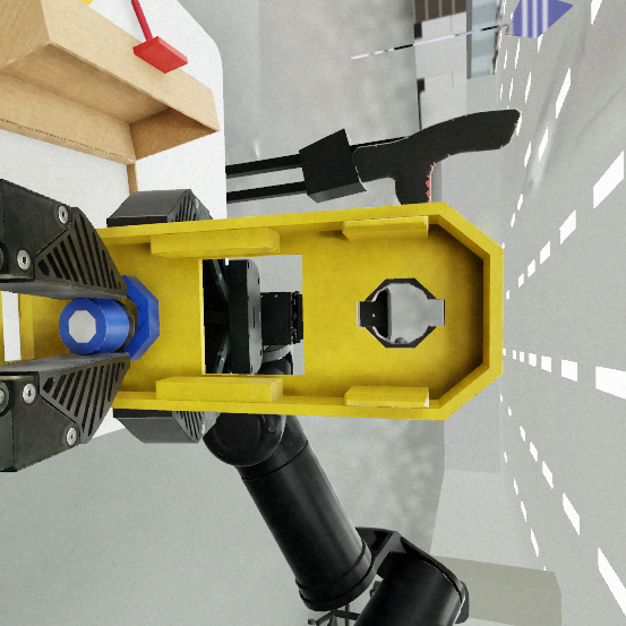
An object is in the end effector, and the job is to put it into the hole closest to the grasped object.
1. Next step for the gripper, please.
Shift the object 3 mm up in the image and 2 mm farther from the camera. Then guide it straight in.
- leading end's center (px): (114, 325)
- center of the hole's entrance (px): (111, 318)
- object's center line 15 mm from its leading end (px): (90, 326)
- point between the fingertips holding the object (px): (95, 326)
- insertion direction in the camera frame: [0.26, -0.06, 0.96]
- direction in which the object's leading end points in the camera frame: [0.27, -0.05, 0.96]
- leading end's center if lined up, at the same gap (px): (110, 318)
